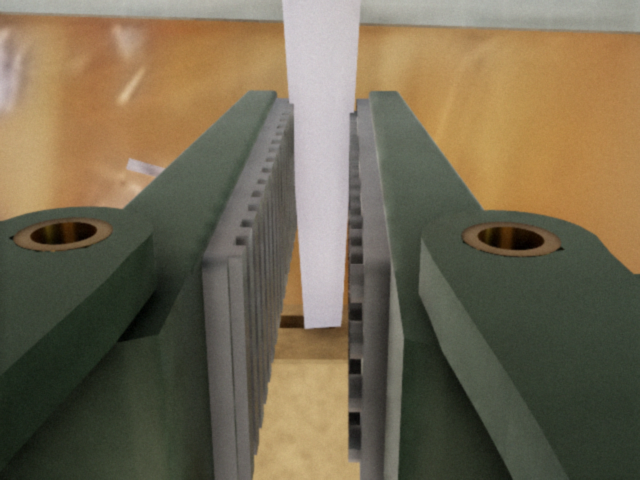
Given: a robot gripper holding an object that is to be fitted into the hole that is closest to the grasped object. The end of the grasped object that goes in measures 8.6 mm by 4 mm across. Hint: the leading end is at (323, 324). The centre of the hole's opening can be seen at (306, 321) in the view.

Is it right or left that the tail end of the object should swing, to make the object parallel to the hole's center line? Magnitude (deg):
0°

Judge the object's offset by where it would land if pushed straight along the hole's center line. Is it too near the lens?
Yes

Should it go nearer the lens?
No

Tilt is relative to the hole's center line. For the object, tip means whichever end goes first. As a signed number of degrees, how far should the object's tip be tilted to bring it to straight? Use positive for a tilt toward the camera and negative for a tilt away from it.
+4°

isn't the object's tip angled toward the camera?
no

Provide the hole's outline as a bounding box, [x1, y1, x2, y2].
[275, 315, 336, 328]

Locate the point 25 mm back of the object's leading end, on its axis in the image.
(321, 185)

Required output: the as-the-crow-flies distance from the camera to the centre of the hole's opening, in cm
13.6 cm

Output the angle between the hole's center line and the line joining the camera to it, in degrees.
67

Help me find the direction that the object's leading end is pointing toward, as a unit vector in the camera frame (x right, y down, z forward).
[0.01, 0.94, 0.35]

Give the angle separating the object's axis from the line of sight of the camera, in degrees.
63

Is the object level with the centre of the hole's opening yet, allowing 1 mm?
yes

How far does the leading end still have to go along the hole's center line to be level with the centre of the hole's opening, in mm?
0.5 mm

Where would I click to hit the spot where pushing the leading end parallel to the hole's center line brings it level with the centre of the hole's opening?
(323, 326)

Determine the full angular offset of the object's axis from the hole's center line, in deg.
4
